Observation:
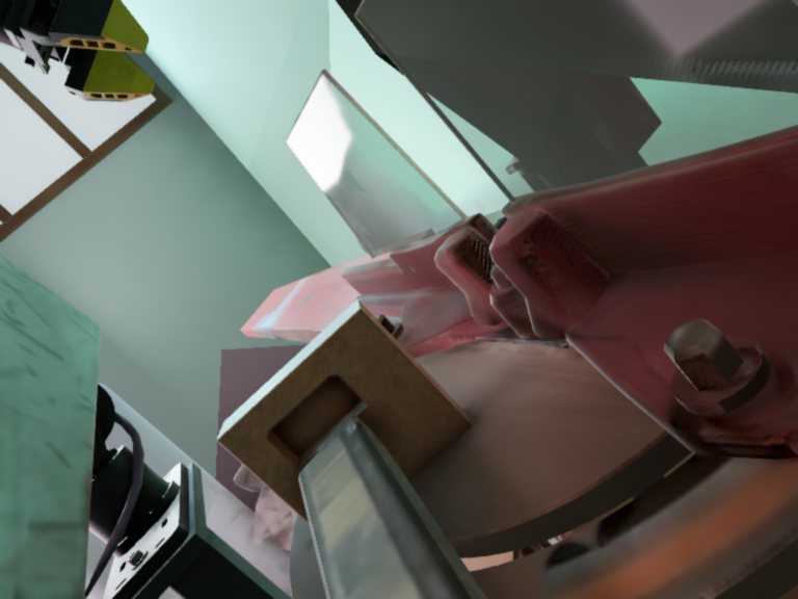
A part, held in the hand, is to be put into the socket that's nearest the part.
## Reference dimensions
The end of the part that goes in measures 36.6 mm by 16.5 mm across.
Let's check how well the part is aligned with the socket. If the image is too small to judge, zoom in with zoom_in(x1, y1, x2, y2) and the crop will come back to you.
zoom_in(140, 249, 490, 599)
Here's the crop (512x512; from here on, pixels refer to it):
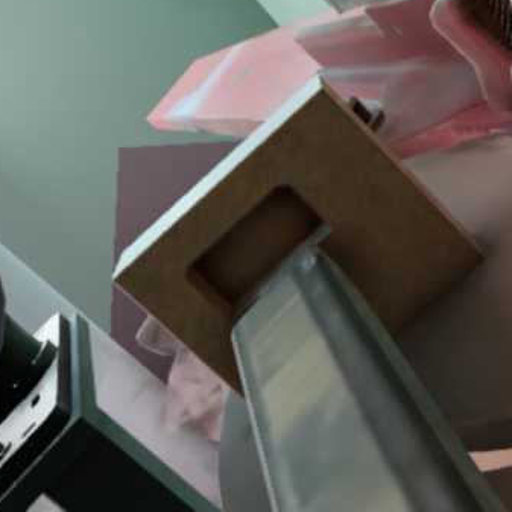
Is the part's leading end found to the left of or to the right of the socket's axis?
right
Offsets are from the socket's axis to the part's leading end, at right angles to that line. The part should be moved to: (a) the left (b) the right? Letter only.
a
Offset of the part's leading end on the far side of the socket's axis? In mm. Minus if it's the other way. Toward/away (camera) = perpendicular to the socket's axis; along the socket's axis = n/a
14.7
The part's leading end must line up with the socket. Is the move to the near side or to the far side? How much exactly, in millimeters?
near side, 14.7 mm
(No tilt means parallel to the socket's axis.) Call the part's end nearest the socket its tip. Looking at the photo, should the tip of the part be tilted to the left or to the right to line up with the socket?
To the right.
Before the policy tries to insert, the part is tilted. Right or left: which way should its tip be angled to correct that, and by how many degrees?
Right, 12 degrees
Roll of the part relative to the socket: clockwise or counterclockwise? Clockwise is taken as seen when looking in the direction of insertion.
counterclockwise
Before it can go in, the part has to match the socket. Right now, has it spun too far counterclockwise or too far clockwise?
counterclockwise
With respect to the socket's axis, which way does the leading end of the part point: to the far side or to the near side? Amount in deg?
far side, 6°
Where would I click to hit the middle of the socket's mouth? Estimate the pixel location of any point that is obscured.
[256, 251]
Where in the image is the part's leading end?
[288, 304]
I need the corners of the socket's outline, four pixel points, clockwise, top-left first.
[178, 275], [283, 179], [333, 229], [230, 323]
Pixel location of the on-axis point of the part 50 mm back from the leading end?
[335, 373]
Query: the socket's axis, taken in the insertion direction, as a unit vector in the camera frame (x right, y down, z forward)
[-0.12, -0.19, 0.97]
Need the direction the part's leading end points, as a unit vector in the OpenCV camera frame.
[-0.32, -0.08, 0.94]
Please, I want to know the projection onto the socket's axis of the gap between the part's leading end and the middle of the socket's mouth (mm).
4.5 mm
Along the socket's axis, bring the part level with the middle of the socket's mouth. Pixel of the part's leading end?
[288, 297]
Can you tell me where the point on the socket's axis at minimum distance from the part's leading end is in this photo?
[256, 257]
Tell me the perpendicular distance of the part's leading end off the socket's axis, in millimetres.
17.3 mm
